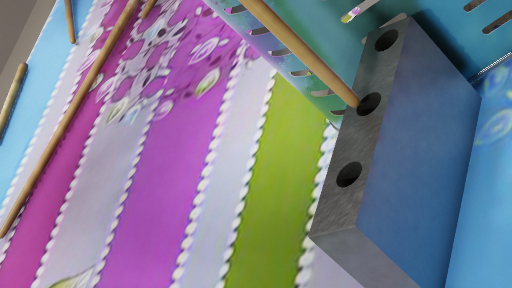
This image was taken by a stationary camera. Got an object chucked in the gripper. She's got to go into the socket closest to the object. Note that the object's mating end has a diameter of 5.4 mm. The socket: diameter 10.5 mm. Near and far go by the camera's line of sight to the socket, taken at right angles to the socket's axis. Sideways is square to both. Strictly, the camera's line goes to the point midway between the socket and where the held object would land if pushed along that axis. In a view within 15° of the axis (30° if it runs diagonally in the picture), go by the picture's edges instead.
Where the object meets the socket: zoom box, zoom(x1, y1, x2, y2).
zoom(300, 50, 410, 160)
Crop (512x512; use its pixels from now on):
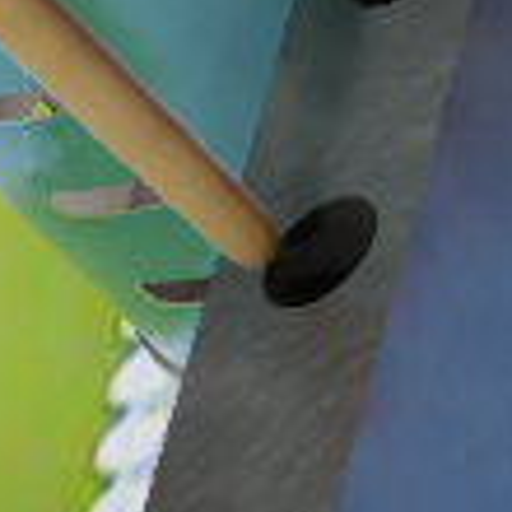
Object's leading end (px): (268, 255)
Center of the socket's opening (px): (319, 251)
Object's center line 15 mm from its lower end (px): (140, 129)
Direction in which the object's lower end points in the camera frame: [0.66, 0.60, 0.44]
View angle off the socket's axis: 58 deg
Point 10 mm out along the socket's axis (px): (240, 168)
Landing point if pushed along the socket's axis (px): (284, 272)
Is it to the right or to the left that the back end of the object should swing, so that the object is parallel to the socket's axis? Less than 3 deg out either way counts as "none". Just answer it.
none
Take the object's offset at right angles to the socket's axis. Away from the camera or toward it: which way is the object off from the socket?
away
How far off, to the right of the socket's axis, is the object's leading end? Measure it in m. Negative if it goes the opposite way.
-0.0029
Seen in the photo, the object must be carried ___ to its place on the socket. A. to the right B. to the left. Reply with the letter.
A
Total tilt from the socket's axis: 3 deg
